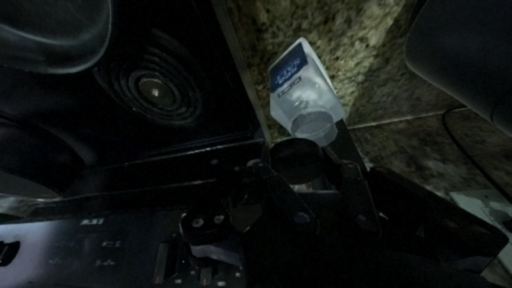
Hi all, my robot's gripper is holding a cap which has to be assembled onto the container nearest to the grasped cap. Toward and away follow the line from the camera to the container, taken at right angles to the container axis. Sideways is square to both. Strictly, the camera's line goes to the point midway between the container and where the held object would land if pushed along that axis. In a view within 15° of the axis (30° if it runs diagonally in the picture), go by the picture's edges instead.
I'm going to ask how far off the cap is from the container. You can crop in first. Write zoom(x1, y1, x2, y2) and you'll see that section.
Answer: zoom(210, 70, 360, 220)
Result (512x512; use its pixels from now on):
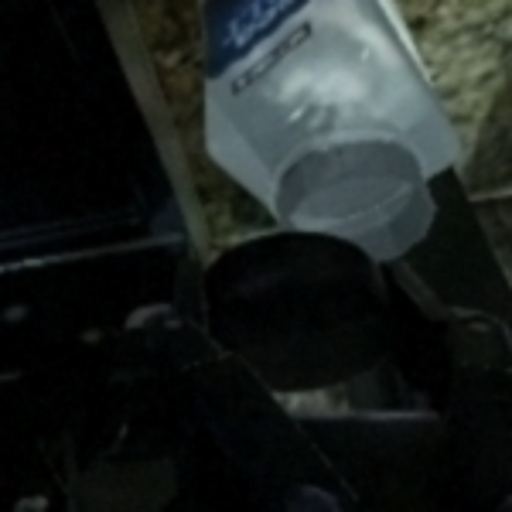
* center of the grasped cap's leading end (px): (287, 293)
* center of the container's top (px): (356, 227)
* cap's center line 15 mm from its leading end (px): (293, 335)
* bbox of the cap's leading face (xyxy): [197, 230, 381, 343]
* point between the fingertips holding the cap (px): (283, 283)
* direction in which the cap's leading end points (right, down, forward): [0.05, -0.74, 0.68]
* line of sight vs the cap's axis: 52 deg
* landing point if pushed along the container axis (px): (276, 226)
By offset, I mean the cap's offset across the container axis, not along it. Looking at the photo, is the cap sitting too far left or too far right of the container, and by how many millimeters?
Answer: Too far left, 25 mm
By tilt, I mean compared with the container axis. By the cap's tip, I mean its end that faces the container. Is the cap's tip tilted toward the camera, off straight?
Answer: No.
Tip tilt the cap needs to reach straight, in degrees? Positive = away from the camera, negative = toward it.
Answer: -4°
